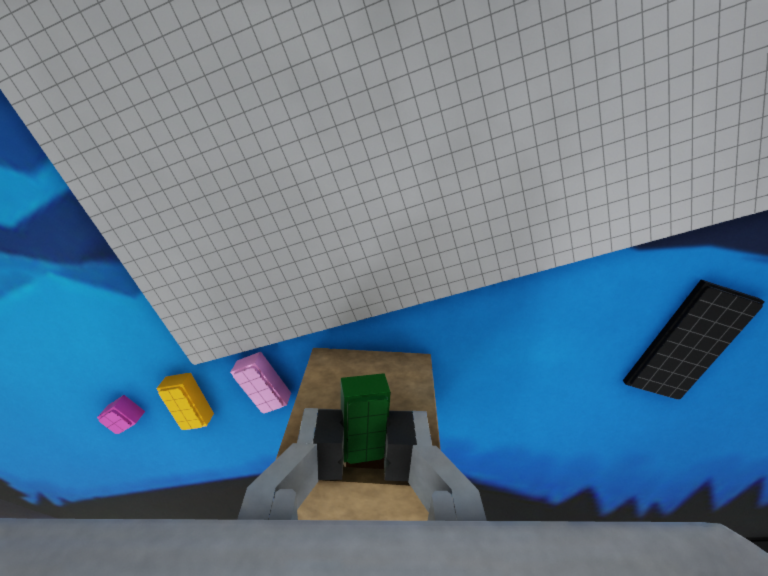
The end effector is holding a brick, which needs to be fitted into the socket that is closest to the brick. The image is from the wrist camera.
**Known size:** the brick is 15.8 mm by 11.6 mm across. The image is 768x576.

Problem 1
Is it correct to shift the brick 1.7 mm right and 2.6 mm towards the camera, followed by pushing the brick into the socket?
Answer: Not yet. That move goes the wrong way. Turn the brick 14.6° clockwise, as seen from its back end. Move the brick 1.7 mm right and 2.6 mm away from the camera. Then push it straight in.
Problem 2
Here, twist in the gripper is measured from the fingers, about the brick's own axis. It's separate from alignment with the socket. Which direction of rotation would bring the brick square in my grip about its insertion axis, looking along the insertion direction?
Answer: Clockwise
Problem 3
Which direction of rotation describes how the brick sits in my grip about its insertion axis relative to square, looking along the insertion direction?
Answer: Counterclockwise
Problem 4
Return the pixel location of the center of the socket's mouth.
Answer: (367, 451)
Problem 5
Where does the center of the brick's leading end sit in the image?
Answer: (363, 451)
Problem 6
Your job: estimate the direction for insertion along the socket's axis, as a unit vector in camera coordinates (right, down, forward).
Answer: [-0.04, 0.88, 0.47]
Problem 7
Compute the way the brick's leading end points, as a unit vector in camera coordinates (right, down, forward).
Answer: [-0.05, 0.88, 0.47]
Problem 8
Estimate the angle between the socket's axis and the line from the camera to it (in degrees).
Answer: 39.7
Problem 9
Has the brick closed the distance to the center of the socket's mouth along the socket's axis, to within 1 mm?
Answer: No
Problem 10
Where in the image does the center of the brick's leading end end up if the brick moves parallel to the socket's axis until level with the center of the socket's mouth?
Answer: (363, 457)
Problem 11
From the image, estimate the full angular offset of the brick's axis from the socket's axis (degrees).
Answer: 0.9
